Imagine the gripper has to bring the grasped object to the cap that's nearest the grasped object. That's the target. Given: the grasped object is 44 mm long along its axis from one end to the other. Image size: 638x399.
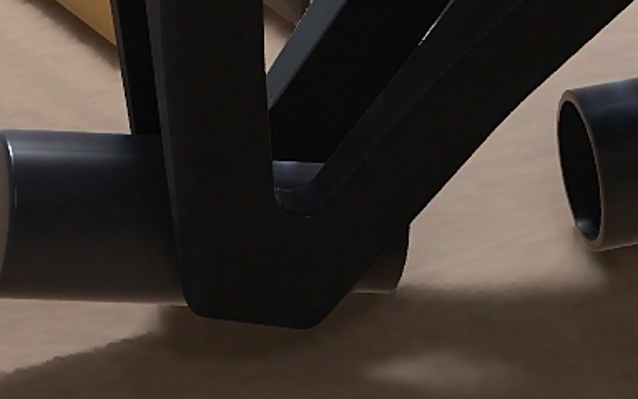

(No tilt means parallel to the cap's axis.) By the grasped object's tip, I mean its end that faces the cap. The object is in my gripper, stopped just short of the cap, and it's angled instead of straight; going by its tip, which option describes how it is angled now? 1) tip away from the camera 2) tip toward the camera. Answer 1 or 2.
1

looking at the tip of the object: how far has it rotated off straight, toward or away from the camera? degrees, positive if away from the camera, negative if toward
+8°

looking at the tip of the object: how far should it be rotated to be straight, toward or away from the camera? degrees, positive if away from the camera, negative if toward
-8°

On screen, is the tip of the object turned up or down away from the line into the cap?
down

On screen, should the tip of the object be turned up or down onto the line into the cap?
up

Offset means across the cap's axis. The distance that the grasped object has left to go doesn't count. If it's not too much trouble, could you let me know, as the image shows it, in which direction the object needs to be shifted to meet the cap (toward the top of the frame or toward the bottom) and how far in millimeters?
Toward the top of the frame, 2.4 mm

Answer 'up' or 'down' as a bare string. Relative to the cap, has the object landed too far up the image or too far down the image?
down

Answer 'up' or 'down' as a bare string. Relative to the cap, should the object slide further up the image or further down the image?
up
